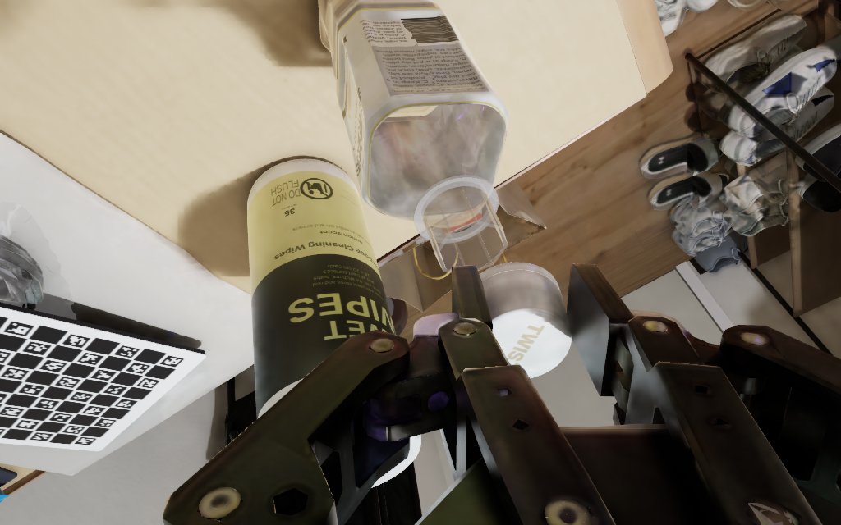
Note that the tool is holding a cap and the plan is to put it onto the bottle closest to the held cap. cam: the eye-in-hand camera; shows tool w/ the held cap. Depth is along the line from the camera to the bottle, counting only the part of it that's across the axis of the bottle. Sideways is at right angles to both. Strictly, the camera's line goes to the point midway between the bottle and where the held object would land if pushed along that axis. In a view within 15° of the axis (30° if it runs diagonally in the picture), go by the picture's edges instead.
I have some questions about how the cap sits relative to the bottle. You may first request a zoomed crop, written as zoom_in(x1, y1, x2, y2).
zoom_in(380, 150, 580, 350)
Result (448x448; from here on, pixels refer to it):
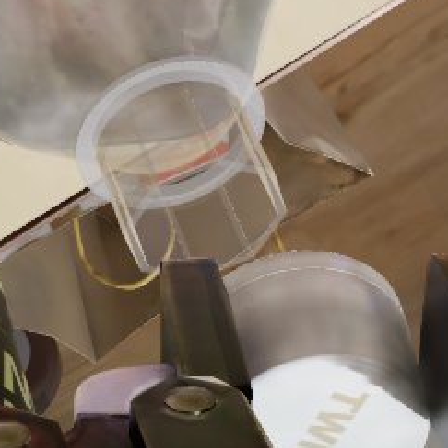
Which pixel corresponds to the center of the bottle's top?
(206, 222)
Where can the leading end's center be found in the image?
(292, 338)
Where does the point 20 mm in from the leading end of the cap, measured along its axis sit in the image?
(317, 431)
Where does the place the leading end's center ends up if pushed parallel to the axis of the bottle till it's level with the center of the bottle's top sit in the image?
(244, 228)
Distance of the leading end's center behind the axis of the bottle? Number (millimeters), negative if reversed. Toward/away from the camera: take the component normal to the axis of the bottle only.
5.0
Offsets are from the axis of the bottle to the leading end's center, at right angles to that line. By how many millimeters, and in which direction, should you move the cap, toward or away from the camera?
5.0 mm toward the camera
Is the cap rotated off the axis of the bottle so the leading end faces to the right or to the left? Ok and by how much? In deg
Right, 6°
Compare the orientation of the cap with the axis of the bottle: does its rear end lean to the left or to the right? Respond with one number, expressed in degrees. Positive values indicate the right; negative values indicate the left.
-6
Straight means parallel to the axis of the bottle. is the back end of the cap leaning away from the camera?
no
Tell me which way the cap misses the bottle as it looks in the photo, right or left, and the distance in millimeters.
Right, 5.0 millimeters
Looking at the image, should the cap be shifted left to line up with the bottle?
Yes
